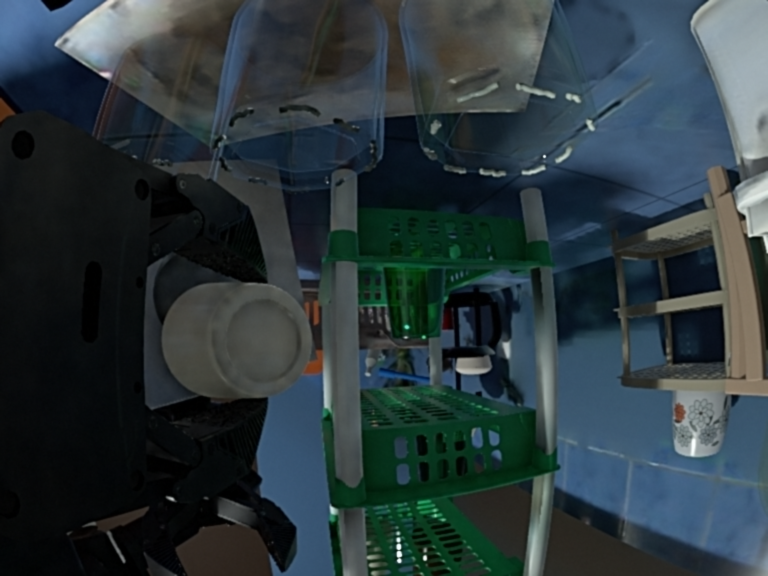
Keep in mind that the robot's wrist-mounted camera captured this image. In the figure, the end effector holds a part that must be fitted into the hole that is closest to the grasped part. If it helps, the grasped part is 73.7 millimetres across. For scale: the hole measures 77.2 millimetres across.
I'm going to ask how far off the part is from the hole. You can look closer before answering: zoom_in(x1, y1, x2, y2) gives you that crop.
zoom_in(50, 110, 440, 500)
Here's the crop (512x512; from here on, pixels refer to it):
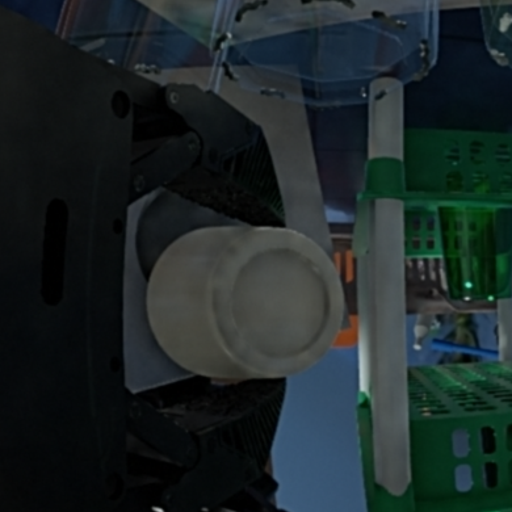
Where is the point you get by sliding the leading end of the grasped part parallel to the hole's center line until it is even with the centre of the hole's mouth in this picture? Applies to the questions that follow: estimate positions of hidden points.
(215,302)
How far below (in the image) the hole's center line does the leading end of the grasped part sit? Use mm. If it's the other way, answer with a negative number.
31.2
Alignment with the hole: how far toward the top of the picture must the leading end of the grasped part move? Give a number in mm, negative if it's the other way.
31.2
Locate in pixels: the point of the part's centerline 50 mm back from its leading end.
(251,302)
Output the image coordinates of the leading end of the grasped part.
(219,302)
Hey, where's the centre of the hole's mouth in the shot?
(208,240)
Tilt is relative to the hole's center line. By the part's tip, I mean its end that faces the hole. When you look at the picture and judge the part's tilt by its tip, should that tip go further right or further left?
The tip should go further right.
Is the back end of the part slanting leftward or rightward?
It slants rightward.
